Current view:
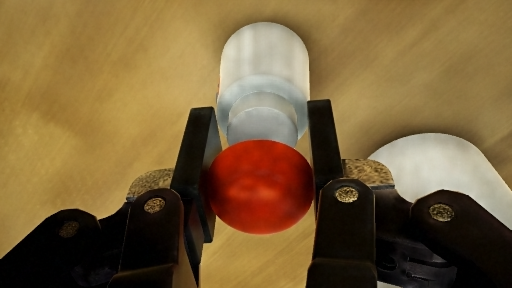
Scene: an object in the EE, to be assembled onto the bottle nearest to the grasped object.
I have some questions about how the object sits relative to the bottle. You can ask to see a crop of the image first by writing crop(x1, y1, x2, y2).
crop(190, 80, 370, 260)
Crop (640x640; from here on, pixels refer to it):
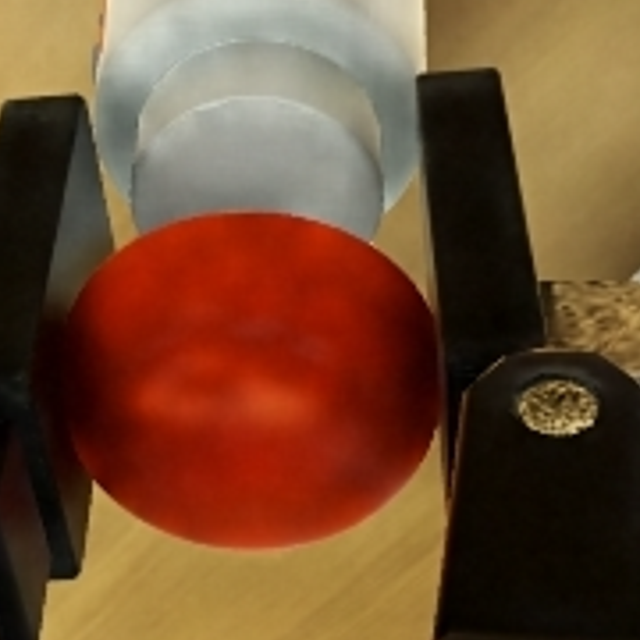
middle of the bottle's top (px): (255, 208)
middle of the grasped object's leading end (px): (251, 356)
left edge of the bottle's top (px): (127, 203)
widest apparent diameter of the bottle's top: 252 px
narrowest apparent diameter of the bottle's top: 202 px
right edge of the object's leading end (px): (440, 364)
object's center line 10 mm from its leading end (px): (247, 448)
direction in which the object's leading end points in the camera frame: [0.04, -0.62, 0.79]
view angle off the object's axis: 43°
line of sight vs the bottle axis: 36°
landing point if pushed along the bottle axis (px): (256, 230)
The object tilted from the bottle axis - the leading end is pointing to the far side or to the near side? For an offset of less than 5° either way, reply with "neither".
neither
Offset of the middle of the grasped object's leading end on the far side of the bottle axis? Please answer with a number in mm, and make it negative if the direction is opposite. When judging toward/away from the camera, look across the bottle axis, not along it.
2.4
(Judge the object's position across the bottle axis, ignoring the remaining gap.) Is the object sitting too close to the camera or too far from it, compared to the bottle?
Too far
